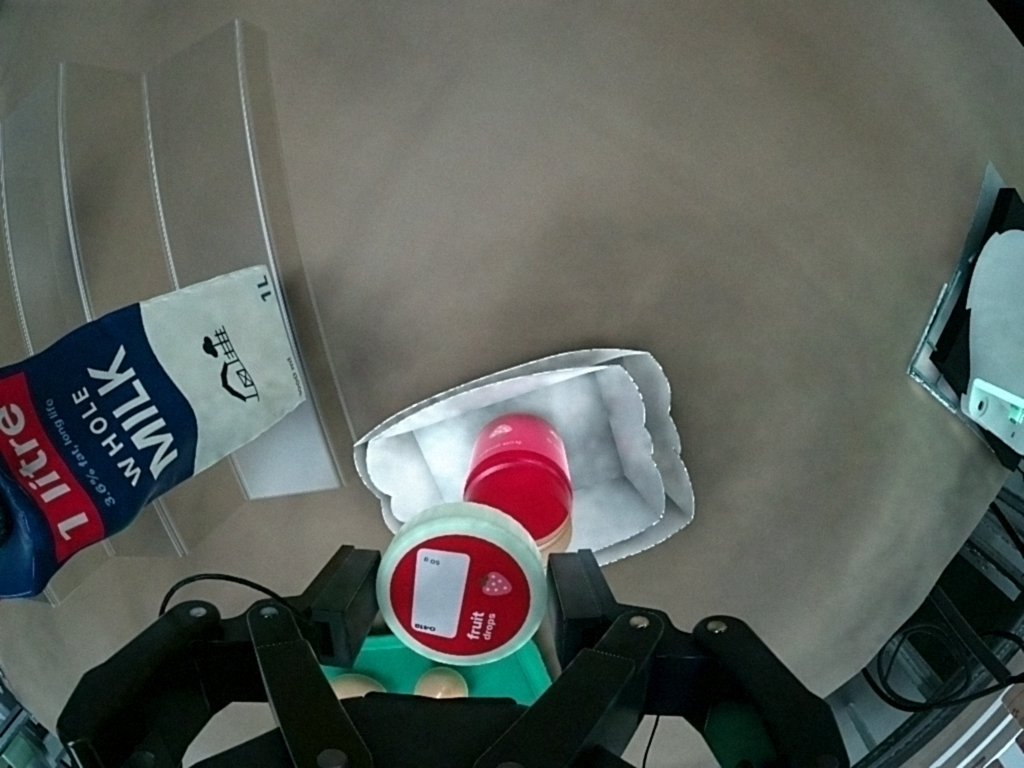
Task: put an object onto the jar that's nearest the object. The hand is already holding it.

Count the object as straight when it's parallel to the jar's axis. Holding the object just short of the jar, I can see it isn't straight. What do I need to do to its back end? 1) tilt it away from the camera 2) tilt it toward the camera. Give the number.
1

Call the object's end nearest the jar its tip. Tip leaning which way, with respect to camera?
Away from the camera.

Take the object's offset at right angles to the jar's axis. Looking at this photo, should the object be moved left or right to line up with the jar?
It should be moved right.

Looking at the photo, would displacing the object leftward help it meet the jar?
No

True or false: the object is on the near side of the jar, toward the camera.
True

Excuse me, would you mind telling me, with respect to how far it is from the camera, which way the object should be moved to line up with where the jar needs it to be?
Farther from the camera
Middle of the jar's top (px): [517, 532]
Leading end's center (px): [464, 576]
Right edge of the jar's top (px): [572, 536]
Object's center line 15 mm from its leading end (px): [460, 595]
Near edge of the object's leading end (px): [468, 501]
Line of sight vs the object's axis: 26 deg
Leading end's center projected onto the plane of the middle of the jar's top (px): [473, 514]
